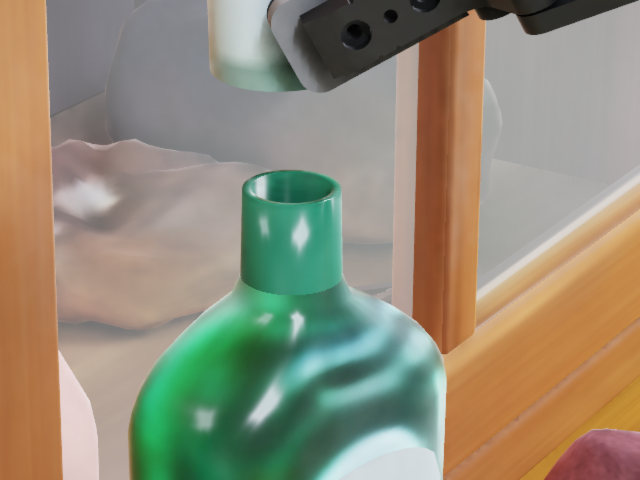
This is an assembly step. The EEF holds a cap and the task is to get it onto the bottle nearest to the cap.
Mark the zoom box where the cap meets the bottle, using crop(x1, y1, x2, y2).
crop(160, 10, 390, 240)
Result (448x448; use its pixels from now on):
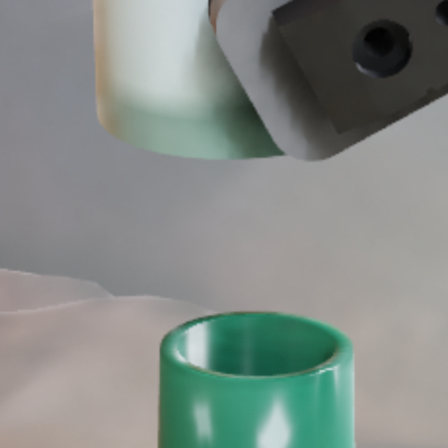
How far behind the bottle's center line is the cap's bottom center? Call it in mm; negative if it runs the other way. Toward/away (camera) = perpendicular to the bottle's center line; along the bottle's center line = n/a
0
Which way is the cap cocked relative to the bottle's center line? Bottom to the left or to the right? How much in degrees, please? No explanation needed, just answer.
1 degree right
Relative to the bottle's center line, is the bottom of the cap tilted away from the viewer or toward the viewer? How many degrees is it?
1 degree away
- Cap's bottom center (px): (236, 109)
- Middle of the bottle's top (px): (256, 346)
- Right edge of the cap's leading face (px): (375, 106)
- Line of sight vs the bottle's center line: 68 degrees
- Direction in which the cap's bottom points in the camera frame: [0.02, 0.91, 0.41]
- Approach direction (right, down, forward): [-0.01, 0.92, 0.39]
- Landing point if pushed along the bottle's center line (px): (235, 346)
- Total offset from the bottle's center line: 2 mm
